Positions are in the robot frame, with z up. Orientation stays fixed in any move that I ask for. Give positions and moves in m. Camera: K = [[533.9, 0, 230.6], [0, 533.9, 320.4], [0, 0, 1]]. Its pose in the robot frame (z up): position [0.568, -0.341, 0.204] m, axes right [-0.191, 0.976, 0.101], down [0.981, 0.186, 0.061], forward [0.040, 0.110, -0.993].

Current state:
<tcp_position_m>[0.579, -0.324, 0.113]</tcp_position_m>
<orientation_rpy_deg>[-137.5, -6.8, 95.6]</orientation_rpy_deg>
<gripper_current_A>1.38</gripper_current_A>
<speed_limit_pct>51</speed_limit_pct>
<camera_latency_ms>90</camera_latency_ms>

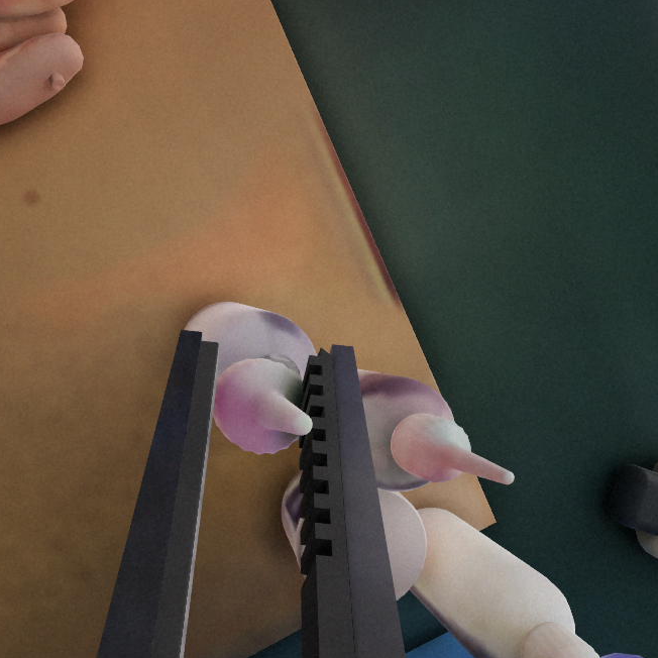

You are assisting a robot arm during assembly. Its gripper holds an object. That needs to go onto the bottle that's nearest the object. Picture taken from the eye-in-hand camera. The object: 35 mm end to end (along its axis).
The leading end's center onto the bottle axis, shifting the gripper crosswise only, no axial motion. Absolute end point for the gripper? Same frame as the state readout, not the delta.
[0.579, -0.314, 0.113]
